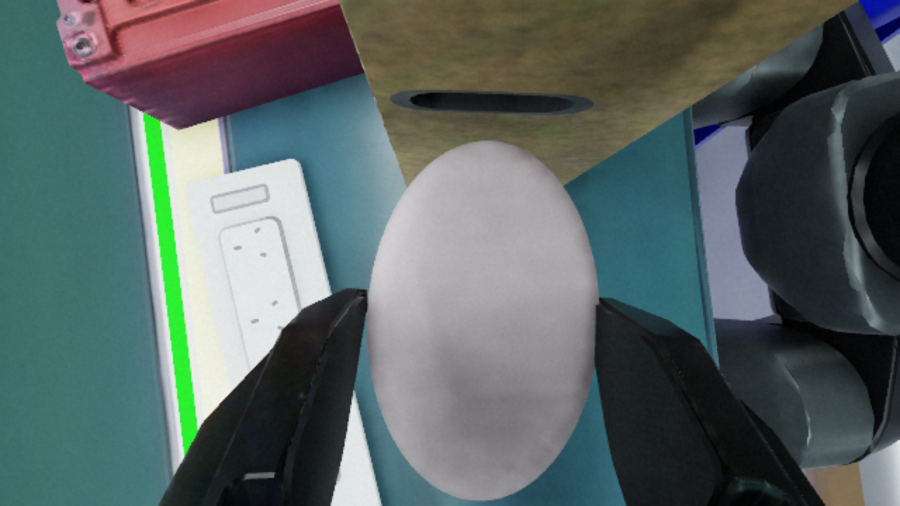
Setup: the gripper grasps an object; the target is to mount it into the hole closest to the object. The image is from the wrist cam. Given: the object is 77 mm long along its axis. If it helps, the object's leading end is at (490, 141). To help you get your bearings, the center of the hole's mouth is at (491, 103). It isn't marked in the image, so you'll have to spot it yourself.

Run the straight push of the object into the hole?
Not yet. Tilt the object's rear end 6.5° away from the camera, pivoting on its leading end. Then guide it straight in.
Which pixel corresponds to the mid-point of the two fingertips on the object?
(483, 301)
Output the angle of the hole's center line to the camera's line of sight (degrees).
71.3°
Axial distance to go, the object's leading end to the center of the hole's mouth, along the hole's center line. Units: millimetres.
8.8 mm
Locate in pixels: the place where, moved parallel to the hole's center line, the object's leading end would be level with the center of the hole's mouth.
(491, 102)
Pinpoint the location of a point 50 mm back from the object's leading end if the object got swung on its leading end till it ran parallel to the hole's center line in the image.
(484, 362)
